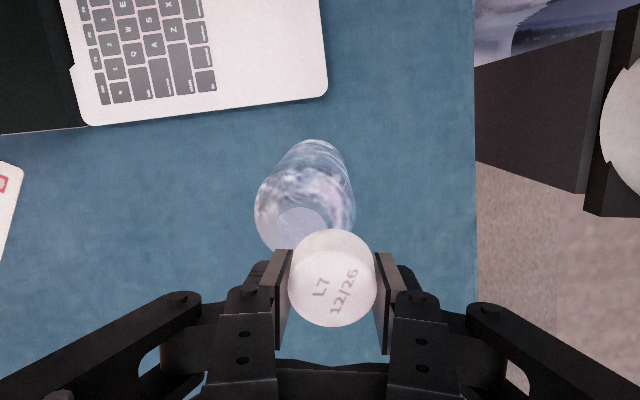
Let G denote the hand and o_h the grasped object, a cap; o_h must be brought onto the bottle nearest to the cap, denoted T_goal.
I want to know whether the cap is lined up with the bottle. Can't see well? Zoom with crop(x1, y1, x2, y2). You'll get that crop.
crop(240, 170, 410, 340)
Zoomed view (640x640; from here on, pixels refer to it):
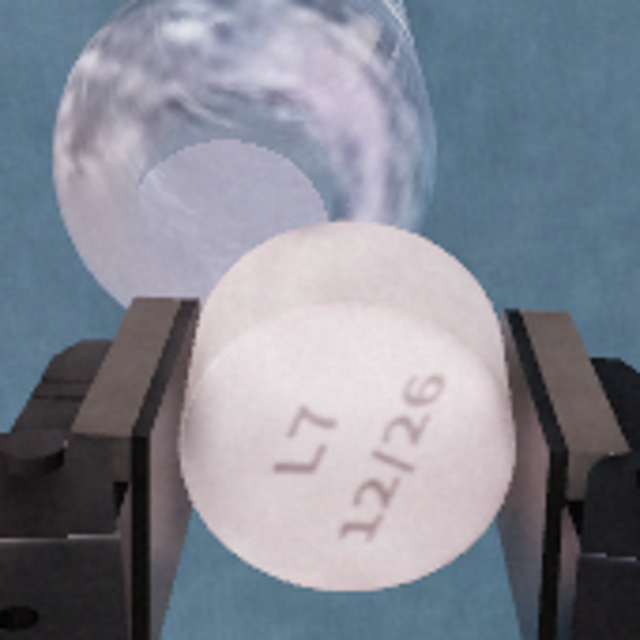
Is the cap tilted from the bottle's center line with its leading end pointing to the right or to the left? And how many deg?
right, 1 degree
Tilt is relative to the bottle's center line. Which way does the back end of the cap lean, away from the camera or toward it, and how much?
Away from the camera, 8 degrees.
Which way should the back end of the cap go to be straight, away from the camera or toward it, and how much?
Toward the camera, 8 degrees.
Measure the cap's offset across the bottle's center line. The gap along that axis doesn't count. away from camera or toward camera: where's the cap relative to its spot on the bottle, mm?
away from camera, 1.3 mm
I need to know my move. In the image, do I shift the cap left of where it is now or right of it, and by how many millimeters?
Left of it, 14.7 mm
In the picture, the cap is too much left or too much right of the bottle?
Too much right
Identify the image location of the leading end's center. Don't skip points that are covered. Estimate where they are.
(348, 359)
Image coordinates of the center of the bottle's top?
(227, 241)
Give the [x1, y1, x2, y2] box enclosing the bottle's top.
[125, 142, 329, 337]
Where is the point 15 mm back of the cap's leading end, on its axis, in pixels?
(347, 441)
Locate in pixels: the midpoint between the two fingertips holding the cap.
(346, 415)
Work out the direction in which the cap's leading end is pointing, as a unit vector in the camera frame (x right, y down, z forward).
[0.03, -0.36, 0.93]
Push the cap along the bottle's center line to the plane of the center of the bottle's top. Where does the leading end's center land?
(343, 259)
